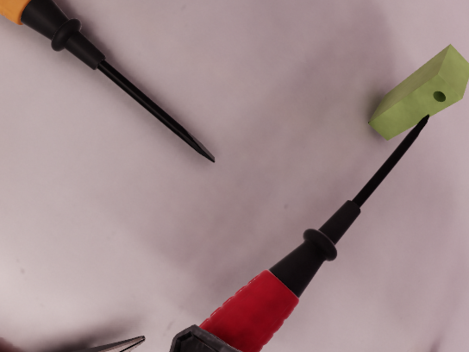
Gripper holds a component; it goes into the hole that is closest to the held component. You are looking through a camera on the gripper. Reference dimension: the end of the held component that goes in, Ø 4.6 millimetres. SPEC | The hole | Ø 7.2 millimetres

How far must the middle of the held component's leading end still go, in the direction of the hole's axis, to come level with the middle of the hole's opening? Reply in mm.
12.6 mm
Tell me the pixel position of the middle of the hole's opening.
(439, 96)
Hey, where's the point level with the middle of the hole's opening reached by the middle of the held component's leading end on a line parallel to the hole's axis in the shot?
(435, 100)
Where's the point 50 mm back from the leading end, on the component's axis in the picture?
(376, 180)
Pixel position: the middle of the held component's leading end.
(428, 115)
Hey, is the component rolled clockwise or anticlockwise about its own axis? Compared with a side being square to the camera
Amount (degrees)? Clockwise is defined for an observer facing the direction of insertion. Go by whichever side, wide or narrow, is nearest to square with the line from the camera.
Hard to tell from this view: probably between 23 deg clockwise and 14 deg anticlockwise. I'd look again from closer, or from another side.
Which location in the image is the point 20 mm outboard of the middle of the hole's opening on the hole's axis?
(429, 121)
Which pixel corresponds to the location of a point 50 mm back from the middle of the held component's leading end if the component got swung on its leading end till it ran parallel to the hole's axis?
(391, 191)
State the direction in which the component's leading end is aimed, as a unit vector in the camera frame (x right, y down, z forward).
[0.69, -0.70, 0.18]
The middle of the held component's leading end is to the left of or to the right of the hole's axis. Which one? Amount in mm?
Left, 1.4 mm
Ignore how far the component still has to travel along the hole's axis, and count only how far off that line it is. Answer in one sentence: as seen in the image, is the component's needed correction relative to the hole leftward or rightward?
Its needed correction is rightward.
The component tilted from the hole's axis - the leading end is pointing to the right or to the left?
Right
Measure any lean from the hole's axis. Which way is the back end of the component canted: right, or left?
It's canted left.
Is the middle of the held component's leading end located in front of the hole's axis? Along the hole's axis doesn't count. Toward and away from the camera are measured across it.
No
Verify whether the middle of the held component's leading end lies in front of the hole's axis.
No
